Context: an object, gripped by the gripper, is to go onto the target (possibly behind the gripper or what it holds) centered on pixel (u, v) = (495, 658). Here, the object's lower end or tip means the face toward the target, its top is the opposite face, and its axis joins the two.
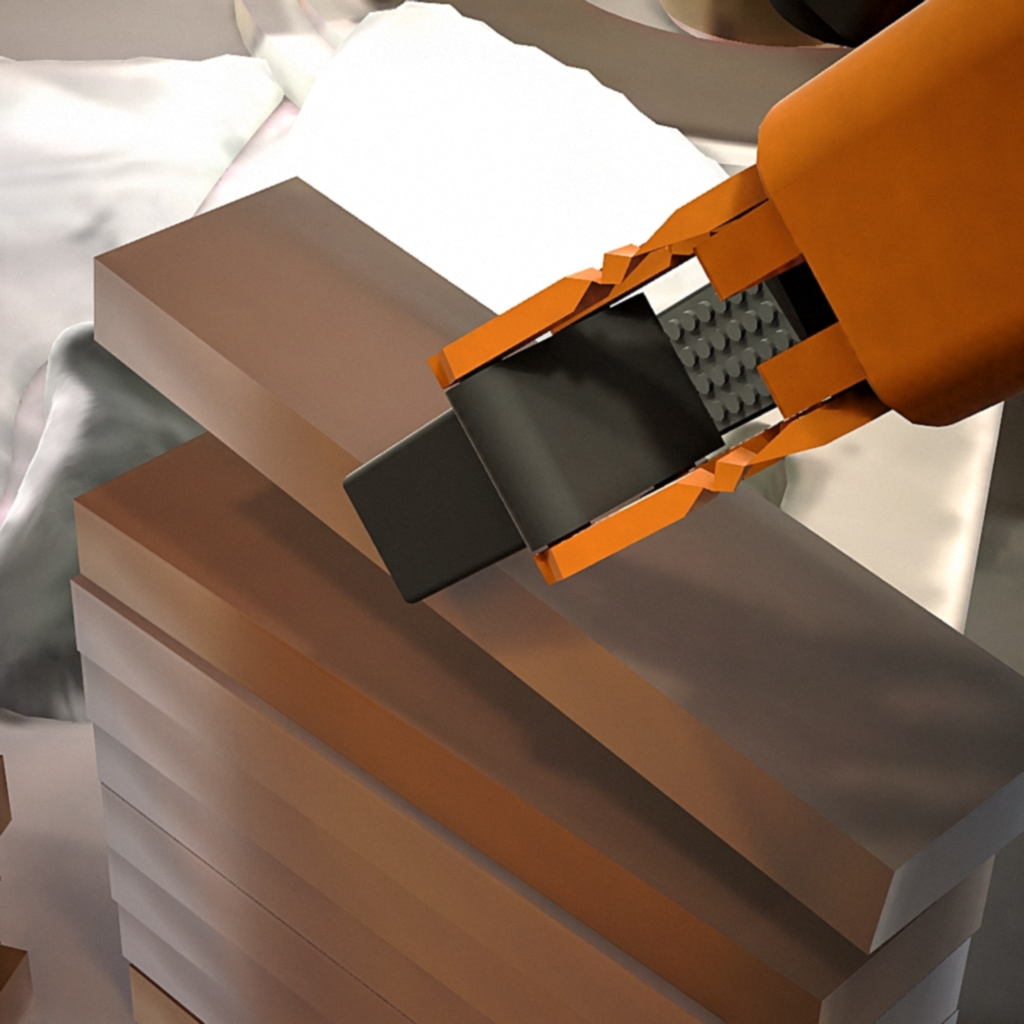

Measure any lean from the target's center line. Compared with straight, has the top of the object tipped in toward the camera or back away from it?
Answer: It has tipped 4 degrees in toward the camera.
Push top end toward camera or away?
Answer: away
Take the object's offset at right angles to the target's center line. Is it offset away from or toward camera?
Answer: Toward
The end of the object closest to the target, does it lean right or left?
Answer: It leans left.
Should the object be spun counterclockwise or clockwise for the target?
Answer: Counterclockwise
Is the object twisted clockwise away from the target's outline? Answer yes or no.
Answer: Yes
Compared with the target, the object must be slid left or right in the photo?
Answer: Left
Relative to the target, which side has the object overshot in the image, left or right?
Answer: Right
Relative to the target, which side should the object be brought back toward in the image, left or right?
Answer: Left
